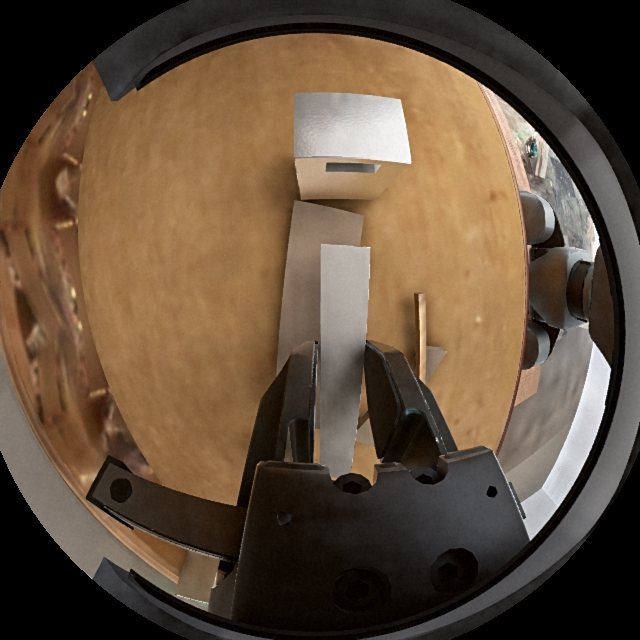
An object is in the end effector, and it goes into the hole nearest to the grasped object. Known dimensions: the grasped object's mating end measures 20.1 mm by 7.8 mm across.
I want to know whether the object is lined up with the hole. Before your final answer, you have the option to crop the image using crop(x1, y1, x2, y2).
crop(200, 110, 500, 410)
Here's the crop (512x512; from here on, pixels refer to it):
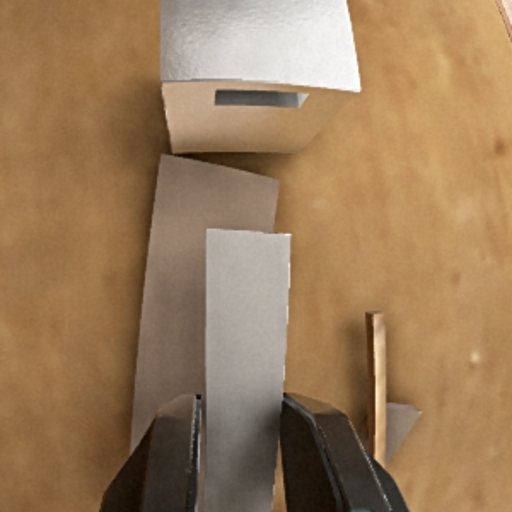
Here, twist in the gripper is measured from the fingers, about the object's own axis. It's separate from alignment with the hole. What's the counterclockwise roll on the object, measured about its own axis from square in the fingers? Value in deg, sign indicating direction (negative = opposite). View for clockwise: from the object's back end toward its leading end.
8
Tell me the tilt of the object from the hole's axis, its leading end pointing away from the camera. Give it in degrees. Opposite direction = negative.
-1
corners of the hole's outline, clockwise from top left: (215, 89), (309, 93), (298, 108), (213, 105)
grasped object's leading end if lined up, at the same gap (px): (266, 229)
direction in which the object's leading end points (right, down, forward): [0.02, -0.97, -0.23]
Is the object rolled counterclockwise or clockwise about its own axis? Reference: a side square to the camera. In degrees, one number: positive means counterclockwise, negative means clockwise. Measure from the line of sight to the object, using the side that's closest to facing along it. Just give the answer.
3
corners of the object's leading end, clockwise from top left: (206, 228), (291, 231), (289, 234), (210, 231)
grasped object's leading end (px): (249, 231)
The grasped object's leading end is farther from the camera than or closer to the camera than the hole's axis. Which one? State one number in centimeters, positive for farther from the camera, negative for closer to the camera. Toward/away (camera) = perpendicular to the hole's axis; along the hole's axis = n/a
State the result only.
0.26
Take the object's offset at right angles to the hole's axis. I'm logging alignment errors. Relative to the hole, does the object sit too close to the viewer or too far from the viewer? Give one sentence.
It sits too far from the viewer.
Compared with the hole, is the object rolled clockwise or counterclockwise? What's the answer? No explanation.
counterclockwise
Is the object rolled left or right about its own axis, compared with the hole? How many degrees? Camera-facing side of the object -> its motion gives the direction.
left, 11°
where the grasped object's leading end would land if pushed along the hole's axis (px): (243, 103)
